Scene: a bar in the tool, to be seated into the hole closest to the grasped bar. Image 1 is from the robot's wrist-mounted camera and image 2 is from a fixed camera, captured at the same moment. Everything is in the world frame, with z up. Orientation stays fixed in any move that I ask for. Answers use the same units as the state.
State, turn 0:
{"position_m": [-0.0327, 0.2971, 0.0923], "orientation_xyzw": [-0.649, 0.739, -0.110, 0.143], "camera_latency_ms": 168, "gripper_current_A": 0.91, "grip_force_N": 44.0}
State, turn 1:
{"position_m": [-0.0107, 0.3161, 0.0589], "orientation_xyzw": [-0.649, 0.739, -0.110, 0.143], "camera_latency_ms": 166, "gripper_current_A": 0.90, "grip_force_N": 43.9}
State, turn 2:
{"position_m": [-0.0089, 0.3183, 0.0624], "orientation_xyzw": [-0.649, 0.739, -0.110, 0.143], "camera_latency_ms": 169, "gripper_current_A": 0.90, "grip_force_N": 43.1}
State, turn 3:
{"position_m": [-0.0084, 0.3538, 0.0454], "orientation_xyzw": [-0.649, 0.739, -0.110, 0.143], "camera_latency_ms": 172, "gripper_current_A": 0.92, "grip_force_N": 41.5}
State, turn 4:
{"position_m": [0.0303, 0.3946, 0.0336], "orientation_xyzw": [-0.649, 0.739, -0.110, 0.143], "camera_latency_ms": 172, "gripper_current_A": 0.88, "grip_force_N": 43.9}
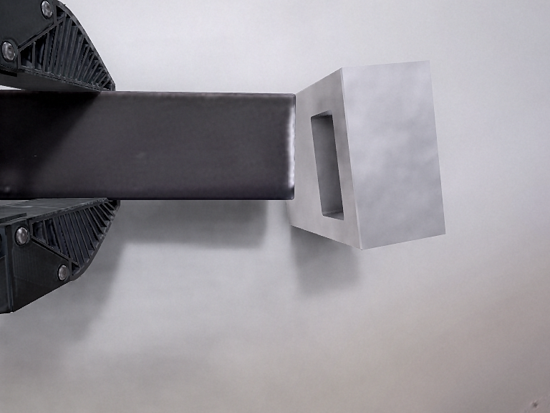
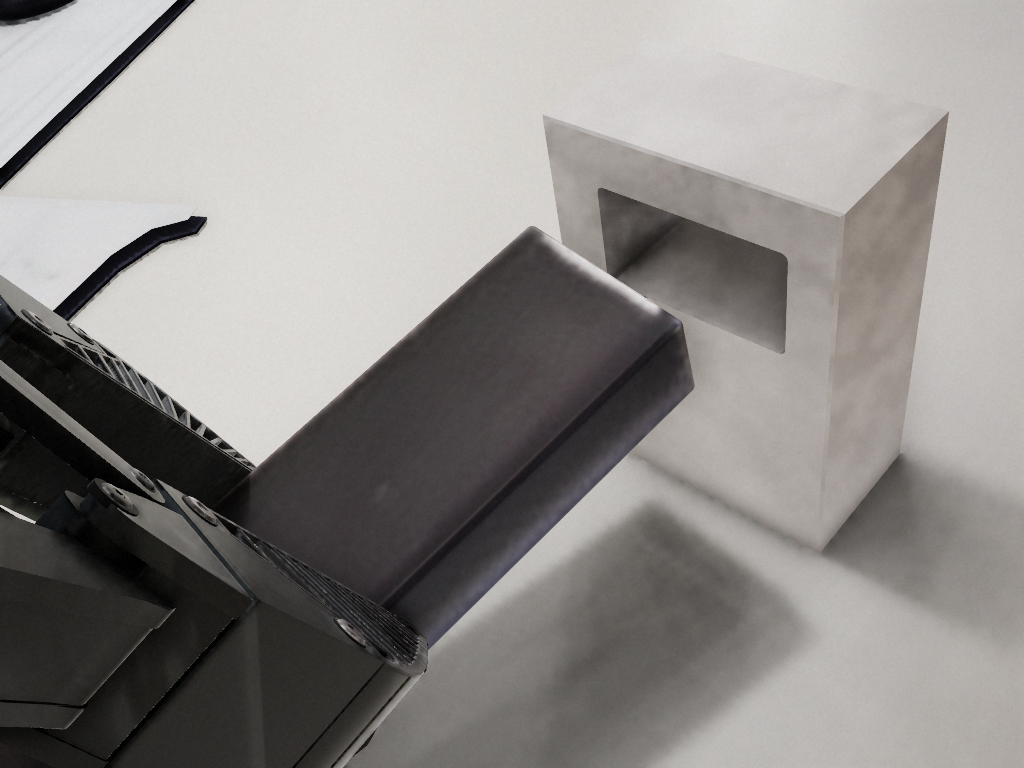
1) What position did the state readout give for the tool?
[0.0303, 0.3946, 0.0336]
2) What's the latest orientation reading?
[-0.649, 0.739, -0.110, 0.143]
